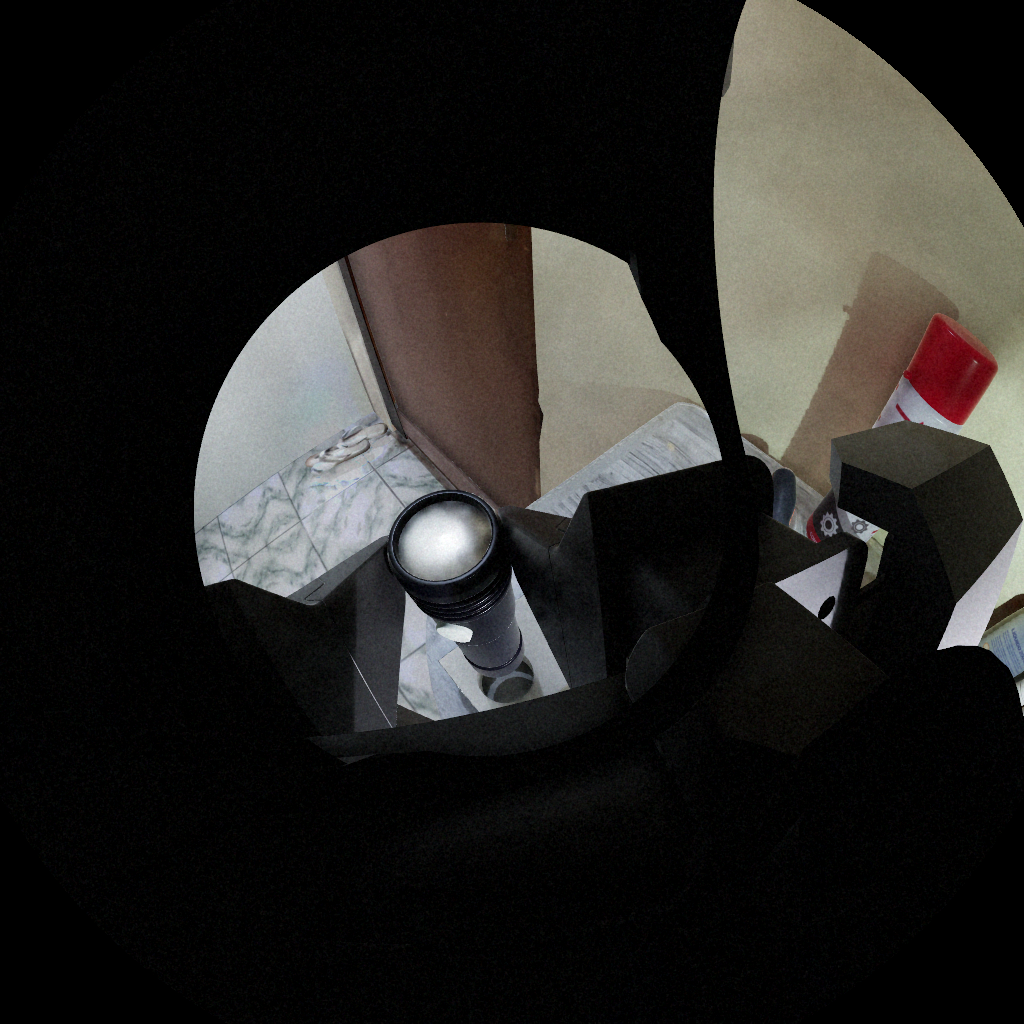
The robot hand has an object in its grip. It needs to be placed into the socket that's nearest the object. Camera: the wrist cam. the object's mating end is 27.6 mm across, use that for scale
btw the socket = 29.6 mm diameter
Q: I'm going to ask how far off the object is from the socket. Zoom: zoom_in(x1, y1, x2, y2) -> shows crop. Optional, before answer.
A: zoom_in(390, 520, 600, 730)
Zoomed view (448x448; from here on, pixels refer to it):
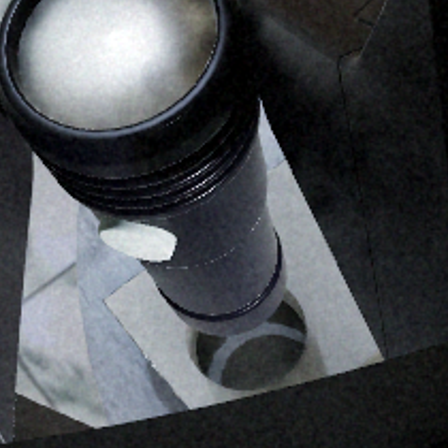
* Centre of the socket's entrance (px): (245, 331)
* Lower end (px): (225, 277)
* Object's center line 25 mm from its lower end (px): (209, 243)
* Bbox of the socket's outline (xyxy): [184, 274, 307, 390]
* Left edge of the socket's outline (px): (184, 331)
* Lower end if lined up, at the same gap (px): (236, 312)
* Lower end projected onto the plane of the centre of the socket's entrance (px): (235, 300)

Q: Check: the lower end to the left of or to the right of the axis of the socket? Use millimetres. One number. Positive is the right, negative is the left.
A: -3

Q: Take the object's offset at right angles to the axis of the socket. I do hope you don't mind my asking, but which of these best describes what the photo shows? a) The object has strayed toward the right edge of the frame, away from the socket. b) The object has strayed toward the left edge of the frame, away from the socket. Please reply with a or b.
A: b

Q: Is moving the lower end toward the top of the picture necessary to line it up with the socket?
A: No

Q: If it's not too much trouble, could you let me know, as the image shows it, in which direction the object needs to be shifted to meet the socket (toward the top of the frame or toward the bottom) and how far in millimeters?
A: Toward the bottom of the frame, 8 mm

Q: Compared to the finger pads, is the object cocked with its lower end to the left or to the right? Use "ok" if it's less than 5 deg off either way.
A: ok
